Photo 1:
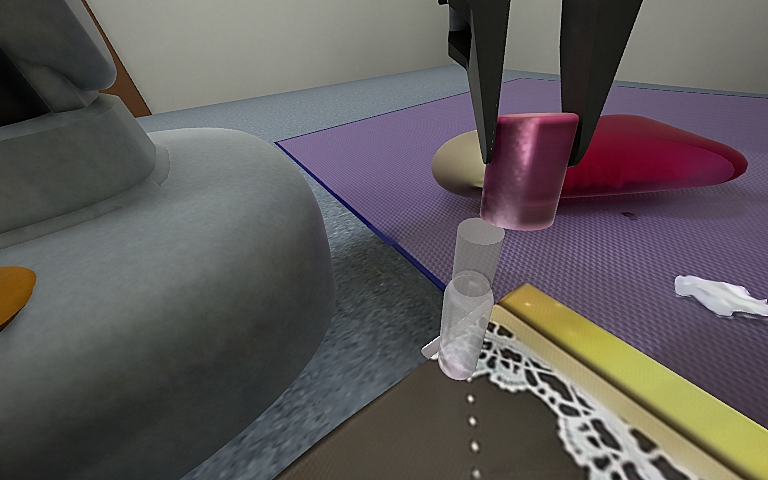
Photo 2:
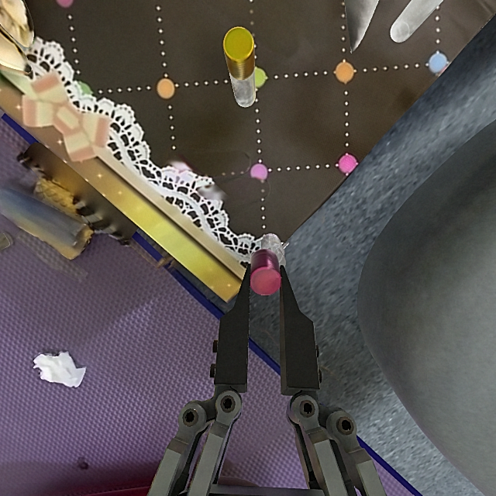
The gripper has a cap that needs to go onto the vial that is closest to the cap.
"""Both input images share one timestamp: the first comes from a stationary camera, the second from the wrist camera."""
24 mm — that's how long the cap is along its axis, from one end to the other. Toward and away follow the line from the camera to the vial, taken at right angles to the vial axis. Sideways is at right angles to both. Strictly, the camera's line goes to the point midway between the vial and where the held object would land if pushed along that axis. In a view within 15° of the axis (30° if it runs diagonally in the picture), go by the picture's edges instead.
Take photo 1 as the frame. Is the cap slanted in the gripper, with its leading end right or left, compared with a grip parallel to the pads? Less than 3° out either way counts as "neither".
neither

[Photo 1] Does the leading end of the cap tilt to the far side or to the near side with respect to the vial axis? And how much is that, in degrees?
13° to the near side

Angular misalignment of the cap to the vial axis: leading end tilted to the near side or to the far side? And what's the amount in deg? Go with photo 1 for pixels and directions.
13° to the near side

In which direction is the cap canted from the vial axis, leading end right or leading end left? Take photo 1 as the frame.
Right

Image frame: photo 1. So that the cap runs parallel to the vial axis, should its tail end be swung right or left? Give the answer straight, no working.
Right

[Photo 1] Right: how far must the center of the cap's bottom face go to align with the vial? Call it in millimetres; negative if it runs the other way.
-7.4

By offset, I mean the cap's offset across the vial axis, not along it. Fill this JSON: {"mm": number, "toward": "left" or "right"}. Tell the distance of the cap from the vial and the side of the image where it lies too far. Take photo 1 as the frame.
{"mm": 7.4, "toward": "right"}
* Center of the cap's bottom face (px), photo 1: [514, 217]
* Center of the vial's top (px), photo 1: [480, 230]
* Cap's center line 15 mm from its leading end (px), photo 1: [526, 155]
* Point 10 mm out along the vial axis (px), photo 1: [486, 199]
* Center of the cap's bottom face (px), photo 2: [264, 261]
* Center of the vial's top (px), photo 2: [275, 262]
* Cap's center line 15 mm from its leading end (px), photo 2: [265, 273]
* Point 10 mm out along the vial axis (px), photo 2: [276, 266]
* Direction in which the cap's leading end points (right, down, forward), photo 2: [0.02, -0.39, 0.92]
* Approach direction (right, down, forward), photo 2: [0.03, -0.17, 0.98]
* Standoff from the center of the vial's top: 6.2 mm
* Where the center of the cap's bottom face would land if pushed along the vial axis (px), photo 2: [263, 259]
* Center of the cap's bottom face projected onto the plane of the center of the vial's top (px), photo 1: [509, 236]

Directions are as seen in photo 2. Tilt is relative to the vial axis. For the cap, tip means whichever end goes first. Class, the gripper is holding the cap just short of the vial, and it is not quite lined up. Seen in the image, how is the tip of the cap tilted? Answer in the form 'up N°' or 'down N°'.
up 13°
